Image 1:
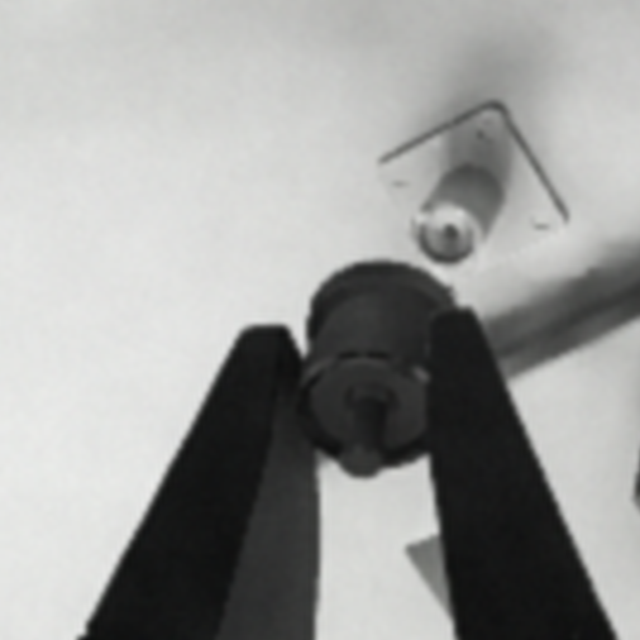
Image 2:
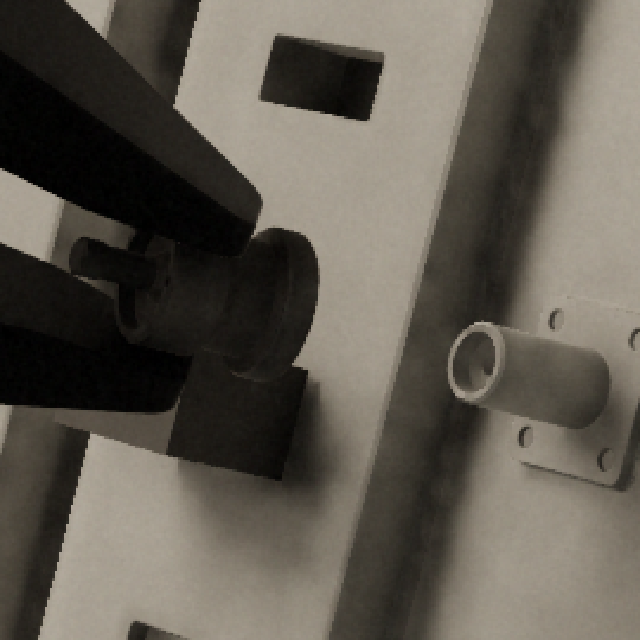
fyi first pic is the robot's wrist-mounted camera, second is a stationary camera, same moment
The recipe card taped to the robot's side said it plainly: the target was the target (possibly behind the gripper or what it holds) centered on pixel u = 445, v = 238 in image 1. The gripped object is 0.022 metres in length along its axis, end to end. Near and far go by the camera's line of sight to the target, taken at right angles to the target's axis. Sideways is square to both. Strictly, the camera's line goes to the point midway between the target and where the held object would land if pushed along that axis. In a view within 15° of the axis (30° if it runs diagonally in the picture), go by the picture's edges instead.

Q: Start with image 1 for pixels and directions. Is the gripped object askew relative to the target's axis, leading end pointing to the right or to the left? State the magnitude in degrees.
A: left, 12 degrees
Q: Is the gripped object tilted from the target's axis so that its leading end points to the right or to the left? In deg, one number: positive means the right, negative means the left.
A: -12
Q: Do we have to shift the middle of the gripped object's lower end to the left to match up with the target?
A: no
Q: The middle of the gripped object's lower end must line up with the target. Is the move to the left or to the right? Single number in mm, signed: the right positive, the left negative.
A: 0.8
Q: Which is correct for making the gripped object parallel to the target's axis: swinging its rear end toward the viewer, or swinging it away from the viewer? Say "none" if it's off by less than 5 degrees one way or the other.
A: toward
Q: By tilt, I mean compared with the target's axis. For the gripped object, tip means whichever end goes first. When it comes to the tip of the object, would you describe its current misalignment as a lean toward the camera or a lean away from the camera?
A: Toward
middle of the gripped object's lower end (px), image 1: [386, 320]
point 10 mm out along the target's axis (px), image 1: [427, 269]
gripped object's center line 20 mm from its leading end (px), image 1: [363, 449]
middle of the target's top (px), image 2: [473, 362]
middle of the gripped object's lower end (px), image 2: [284, 308]
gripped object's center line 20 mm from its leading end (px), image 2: [96, 260]
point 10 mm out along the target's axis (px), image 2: [399, 343]
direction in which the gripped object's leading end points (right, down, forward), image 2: [0.89, 0.20, 0.41]
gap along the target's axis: 25.6 mm
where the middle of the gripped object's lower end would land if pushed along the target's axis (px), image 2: [479, 358]
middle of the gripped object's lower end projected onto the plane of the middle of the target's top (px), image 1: [438, 235]
